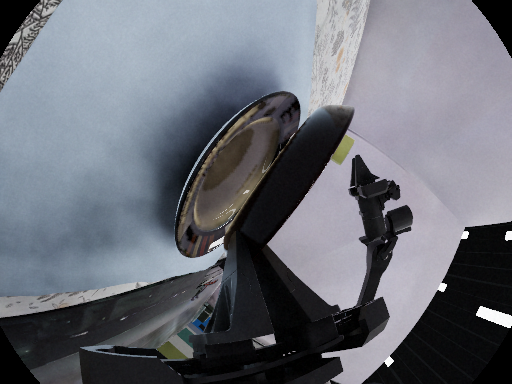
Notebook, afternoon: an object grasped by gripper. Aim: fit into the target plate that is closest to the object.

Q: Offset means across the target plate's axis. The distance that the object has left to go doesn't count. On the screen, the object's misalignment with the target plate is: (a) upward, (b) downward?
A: (a) upward
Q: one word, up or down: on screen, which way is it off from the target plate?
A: up
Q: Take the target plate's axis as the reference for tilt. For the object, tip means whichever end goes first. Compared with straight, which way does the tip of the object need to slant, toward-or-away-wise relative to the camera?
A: Away from the camera
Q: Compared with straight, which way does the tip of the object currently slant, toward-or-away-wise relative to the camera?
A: Toward the camera
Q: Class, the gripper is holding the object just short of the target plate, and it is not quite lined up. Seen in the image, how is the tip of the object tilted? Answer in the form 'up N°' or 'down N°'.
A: up 2°
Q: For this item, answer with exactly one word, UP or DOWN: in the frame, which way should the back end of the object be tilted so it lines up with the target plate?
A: UP
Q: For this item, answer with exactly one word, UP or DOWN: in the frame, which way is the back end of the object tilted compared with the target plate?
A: DOWN
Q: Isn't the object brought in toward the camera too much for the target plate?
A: Yes
